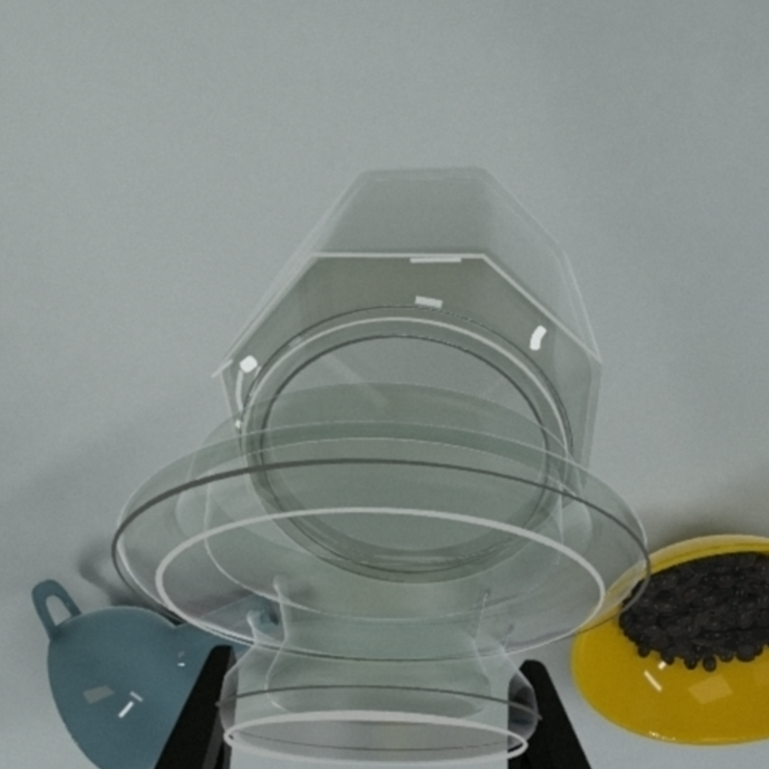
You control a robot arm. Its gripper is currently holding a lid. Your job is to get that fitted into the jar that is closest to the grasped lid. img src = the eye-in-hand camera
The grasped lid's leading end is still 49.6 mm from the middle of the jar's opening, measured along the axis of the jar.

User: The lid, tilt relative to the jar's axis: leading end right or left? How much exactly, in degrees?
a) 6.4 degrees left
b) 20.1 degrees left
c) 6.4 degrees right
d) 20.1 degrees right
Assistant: a
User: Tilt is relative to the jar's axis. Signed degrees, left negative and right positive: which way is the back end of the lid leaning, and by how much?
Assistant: +6.4°
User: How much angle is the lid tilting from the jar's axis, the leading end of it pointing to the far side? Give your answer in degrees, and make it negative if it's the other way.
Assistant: -22.9
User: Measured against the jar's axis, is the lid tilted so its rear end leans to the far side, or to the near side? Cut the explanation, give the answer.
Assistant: Far side
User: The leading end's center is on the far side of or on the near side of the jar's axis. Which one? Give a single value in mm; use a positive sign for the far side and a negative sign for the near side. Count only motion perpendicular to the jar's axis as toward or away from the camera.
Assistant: -29.4
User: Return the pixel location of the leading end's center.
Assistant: [385, 493]
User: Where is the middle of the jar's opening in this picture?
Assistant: [403, 470]
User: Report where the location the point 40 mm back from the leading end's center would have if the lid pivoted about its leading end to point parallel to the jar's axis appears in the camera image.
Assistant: [358, 647]
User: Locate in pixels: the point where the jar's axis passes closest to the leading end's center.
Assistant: [384, 595]
